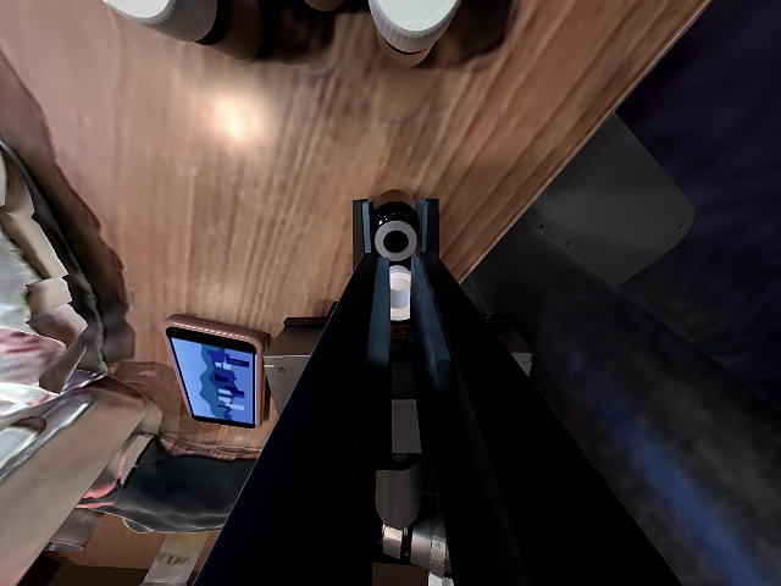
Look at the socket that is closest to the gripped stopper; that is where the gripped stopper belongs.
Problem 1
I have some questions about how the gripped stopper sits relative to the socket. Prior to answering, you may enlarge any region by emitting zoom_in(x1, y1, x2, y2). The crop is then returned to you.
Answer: zoom_in(320, 210, 450, 340)
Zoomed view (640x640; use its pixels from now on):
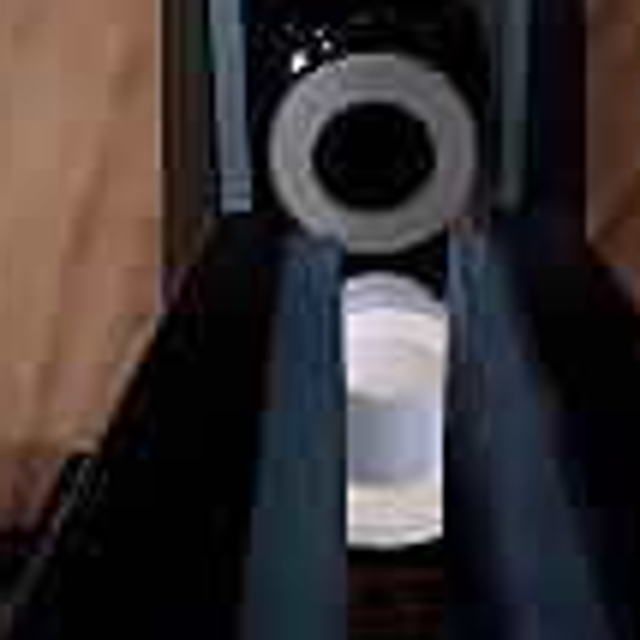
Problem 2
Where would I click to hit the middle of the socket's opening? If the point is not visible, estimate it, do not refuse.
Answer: (374, 161)
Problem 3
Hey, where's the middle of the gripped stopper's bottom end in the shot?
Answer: (378, 339)
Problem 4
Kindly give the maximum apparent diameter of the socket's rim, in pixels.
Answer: 121 px
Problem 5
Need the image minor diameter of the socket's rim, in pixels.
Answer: 113 px
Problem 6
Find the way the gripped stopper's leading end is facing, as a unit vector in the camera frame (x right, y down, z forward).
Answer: [-0.01, -0.52, 0.85]
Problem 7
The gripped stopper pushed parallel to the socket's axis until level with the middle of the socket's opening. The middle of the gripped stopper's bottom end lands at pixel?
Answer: (370, 160)
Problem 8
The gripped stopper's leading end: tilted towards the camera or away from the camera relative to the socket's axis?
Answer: Away
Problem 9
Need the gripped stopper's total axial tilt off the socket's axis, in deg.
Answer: 4 degrees
